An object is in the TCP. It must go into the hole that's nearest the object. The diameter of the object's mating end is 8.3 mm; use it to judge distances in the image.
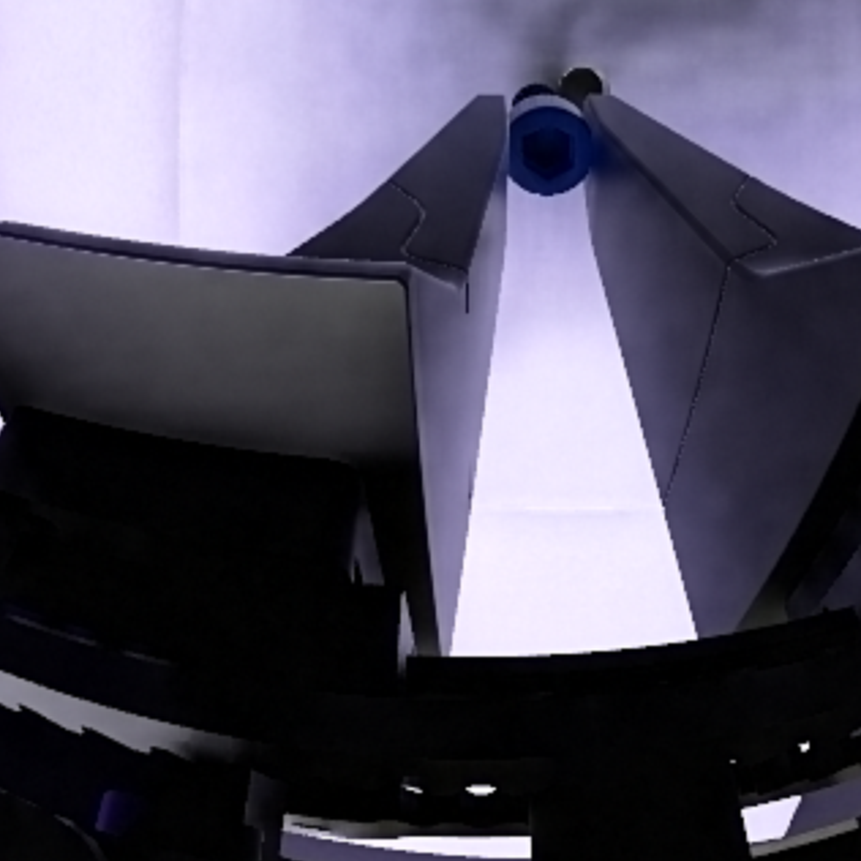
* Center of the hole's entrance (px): (584, 92)
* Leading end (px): (535, 106)
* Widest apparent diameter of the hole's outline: 52 px
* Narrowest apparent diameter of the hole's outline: 51 px
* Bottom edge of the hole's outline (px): (584, 119)
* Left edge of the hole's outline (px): (557, 93)
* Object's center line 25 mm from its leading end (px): (545, 145)
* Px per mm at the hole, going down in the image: 5.8
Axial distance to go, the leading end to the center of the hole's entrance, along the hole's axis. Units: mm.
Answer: Unclear from nearly end-on: about 0 to 10 mm. A look from the side would settle it.
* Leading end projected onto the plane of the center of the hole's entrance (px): (535, 106)
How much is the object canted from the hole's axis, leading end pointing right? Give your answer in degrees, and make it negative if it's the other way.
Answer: -3.2
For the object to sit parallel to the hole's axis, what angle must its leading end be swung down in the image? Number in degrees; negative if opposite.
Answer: 9.3
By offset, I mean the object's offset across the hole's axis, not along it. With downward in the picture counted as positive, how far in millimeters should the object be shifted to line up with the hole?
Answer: -2.2 mm
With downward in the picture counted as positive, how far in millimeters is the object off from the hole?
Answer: +2.2 mm
